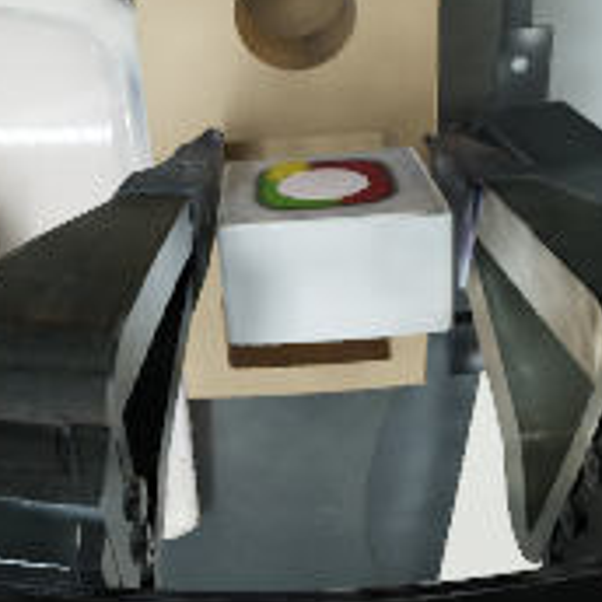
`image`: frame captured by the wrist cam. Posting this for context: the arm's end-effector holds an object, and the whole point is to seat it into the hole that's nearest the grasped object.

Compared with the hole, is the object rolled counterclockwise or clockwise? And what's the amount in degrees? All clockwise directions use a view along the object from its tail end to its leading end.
counterclockwise, 1°
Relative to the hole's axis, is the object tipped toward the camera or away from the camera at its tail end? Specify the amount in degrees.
toward, 9°
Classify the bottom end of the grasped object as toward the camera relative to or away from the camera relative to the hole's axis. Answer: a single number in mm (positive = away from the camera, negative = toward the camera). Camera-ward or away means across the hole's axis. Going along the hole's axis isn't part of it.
-2.5
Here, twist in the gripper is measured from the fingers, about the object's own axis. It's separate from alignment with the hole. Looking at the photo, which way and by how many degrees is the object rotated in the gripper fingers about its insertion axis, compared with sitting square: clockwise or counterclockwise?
counterclockwise, 4°
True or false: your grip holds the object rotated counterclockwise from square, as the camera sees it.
True
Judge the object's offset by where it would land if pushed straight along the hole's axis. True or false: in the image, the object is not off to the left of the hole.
True
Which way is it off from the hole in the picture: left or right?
Right
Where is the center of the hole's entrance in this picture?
(303, 188)
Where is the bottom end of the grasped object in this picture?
(322, 202)
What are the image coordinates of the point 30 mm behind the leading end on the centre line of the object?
(333, 267)
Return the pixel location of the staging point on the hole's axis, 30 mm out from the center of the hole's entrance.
(311, 267)
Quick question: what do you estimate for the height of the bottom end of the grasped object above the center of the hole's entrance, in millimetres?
11.4 mm
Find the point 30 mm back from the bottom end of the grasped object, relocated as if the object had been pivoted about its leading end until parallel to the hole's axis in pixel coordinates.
(335, 291)
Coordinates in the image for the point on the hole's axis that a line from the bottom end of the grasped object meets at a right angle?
(306, 215)
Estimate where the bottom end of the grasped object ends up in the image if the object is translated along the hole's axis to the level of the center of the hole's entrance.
(318, 176)
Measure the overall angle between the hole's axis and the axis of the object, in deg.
9°
